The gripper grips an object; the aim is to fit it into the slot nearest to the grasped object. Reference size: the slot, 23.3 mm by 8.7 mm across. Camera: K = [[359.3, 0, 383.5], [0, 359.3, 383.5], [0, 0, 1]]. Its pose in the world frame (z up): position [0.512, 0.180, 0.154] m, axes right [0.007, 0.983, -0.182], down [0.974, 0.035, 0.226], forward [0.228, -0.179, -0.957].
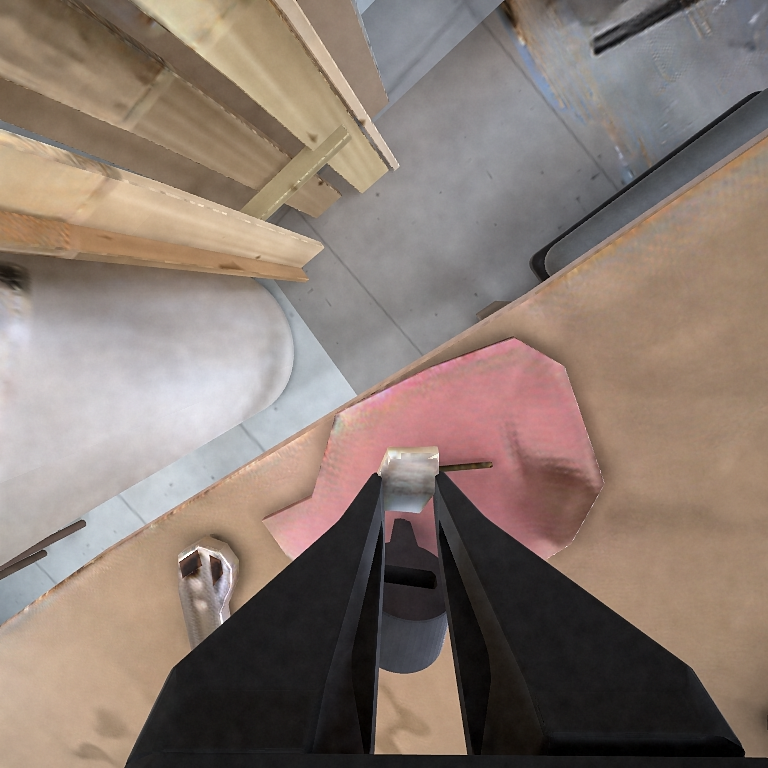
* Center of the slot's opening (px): (406, 576)
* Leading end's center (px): (401, 507)
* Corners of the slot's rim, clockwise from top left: (375, 563), (435, 571), (438, 589), (374, 580)
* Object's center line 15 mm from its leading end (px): (408, 476)
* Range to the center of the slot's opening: 15.2 cm
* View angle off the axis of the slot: 48 degrees
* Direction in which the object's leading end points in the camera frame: [-0.13, 0.83, 0.55]
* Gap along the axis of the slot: 33.2 mm
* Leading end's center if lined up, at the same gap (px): (422, 498)
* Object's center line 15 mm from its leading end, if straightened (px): (409, 466)
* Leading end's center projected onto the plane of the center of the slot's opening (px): (385, 588)
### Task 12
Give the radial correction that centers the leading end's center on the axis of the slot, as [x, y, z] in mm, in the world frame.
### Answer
[1.1, 6.4, -8.5]
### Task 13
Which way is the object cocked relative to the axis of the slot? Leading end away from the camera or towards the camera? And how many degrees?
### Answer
18 degrees away
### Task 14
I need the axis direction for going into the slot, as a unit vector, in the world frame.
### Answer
[0.99, -0.17, 0.00]
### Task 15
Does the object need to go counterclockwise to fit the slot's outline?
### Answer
No
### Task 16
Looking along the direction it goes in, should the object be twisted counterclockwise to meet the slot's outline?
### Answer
No.
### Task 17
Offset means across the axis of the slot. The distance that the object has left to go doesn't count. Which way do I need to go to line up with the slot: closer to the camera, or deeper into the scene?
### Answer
Deeper into the scene.
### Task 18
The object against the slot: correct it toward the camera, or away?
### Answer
away
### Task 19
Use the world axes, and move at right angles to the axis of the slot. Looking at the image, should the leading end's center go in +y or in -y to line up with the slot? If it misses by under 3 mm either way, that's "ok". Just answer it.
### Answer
+y
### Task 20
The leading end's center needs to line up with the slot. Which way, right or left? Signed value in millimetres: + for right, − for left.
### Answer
6.5
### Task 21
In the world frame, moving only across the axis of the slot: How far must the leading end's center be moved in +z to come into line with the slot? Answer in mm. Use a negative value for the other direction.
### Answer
-8.5
